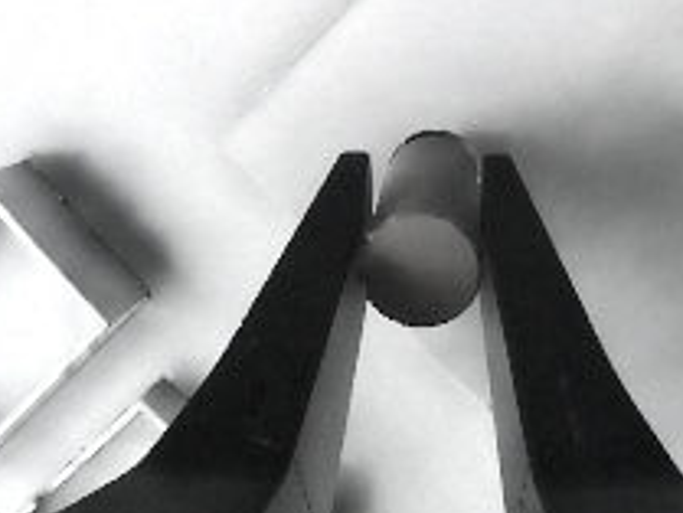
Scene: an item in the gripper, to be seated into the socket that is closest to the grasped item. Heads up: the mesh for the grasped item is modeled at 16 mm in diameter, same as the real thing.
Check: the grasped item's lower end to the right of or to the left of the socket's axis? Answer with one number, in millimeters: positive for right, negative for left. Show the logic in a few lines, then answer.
Leading end at (432, 181), socket at (436, 176)
Gap along the axis ≈ 3.9 mm
Pushed straight in, it lands at (435, 177)
Its miss has a component of 0.8 px left
Scale that way ≈ 5.66 px/mm
Offset = 0.8 / 5.66 = 0.1 mm
So: -0.1
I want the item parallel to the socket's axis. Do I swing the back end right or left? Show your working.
Leading end at (432, 181)
30 mm back along its center line: (425, 229)
If it were straight, that would be at (410, 217)
The difference has a component of 14.9 px right
At about 6.84 px/mm, that's 14.9 / 6.84 = 2.2 mm
Its back end leans asin(2.2 / 30) = 4° that way, so its leading end points left
So: Left
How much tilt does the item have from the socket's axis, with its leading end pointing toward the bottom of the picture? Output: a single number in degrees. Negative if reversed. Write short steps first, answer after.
Leading end at (432, 181)
30 mm back along its center line: (425, 229)
If it were straight, that would be at (410, 217)
The difference has a component of 12.6 px toward the bottom of the picture
At about 6.68 px/mm, that's 12.6 / 6.68 = 1.9 mm
Its back end leans asin(1.9 / 30) = 4° that way, so its leading end points toward the top of the picture
So: -4
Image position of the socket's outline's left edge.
(388, 175)
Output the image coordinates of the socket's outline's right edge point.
(484, 177)
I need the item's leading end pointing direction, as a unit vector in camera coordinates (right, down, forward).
[0.04, -0.08, 1.00]
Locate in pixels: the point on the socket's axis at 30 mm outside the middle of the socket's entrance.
(415, 211)
